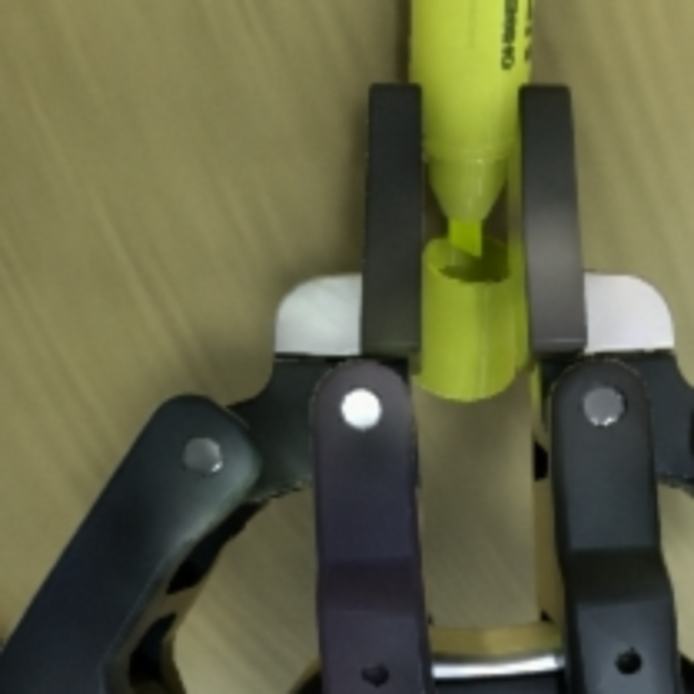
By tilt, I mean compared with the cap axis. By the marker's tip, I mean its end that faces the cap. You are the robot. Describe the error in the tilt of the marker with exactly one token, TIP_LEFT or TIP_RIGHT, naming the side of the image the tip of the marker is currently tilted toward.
TIP_RIGHT
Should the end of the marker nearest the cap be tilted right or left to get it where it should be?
left
